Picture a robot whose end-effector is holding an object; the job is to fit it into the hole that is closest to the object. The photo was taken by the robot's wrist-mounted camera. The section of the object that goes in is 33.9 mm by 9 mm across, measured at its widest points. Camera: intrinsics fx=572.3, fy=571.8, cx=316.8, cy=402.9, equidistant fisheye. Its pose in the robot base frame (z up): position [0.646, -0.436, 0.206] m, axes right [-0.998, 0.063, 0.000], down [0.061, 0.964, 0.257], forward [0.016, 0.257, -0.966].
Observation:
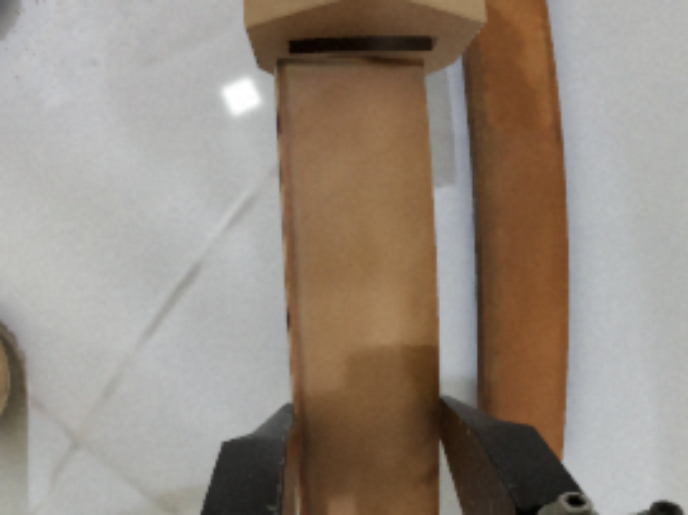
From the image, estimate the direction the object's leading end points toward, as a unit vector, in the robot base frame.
[-0.01, -1.00, -0.05]
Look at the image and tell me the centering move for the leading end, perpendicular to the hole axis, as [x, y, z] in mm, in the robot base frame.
[-3.7, 0.0, -0.5]
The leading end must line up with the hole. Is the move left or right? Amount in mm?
4 mm right
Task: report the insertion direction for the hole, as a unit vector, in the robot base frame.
[0.00, -1.00, 0.00]
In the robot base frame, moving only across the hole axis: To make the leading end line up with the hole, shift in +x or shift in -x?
-x
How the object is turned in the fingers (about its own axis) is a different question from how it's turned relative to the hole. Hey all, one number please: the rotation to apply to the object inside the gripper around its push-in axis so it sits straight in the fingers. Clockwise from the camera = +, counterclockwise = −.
-9°
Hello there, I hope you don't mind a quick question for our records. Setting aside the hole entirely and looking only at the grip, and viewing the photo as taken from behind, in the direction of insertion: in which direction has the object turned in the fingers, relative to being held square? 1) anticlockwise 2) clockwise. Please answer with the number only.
2
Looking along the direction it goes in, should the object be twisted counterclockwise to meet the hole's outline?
Yes.
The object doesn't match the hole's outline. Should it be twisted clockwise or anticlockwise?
anticlockwise
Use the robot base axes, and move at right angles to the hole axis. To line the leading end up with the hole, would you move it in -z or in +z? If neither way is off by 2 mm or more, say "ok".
ok
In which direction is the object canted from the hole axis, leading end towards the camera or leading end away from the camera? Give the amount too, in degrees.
3 degrees away
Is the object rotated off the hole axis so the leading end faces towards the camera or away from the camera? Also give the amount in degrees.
3 degrees away
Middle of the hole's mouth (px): (362, 43)
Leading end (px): (348, 61)
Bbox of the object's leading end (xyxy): [274, 53, 423, 70]
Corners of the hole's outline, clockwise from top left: (286, 40), (440, 36), (432, 50), (288, 54)
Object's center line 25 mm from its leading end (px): (355, 160)
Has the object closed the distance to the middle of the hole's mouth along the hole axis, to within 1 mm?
No
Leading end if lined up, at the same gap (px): (364, 61)
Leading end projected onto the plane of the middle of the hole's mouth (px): (347, 43)
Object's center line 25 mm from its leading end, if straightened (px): (355, 161)
